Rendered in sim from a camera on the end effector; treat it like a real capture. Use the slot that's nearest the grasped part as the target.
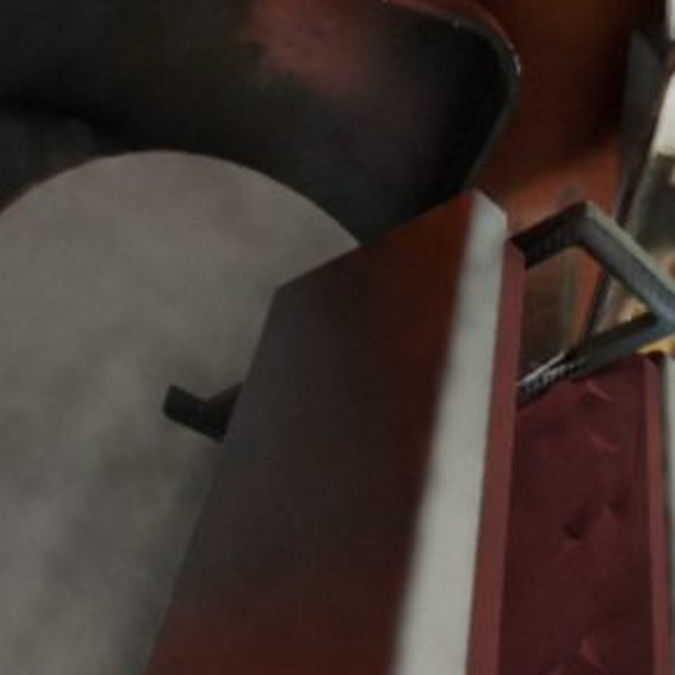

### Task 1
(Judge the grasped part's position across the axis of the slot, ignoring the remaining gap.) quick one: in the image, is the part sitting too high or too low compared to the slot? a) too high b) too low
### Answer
b

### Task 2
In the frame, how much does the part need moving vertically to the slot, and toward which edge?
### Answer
1.9 mm, toward the top edge

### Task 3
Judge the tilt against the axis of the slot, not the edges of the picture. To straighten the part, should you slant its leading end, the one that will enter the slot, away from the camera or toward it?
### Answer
away
